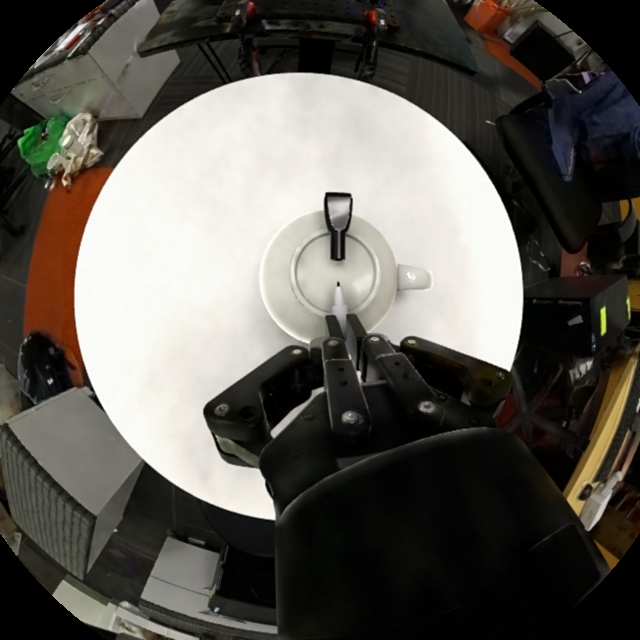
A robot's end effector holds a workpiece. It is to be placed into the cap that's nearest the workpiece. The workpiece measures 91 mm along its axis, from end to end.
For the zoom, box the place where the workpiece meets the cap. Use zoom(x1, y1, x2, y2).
zoom(290, 230, 390, 330)
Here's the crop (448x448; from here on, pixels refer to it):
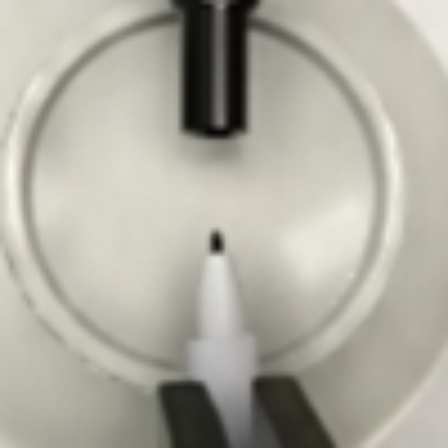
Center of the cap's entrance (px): [214, 134]
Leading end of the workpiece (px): [215, 226]
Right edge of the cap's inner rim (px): [239, 134]
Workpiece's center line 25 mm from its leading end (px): [224, 398]
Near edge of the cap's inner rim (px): [214, 130]
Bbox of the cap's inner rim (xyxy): [189, 130, 239, 137]
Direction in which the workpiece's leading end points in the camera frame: [-0.06, -0.99, -0.14]
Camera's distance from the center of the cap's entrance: 17.6 cm
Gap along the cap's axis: 13.9 mm
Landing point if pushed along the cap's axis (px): [216, 131]
